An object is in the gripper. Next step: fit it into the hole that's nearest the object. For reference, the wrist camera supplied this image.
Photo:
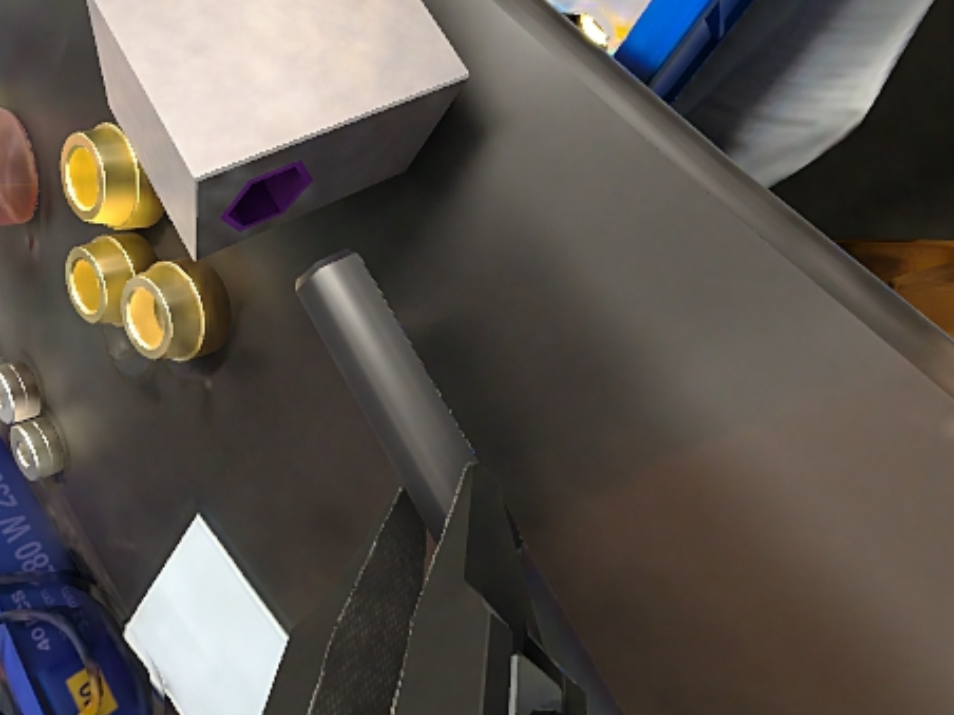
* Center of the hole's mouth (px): (267, 198)
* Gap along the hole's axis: 19.8 mm
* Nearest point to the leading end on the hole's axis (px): (312, 275)
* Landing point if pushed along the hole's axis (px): (280, 190)
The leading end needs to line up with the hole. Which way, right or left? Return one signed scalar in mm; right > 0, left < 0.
-3.2
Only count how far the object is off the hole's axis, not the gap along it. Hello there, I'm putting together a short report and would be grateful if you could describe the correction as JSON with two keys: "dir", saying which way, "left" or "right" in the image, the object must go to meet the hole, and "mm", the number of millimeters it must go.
{"dir": "left", "mm": 3.2}
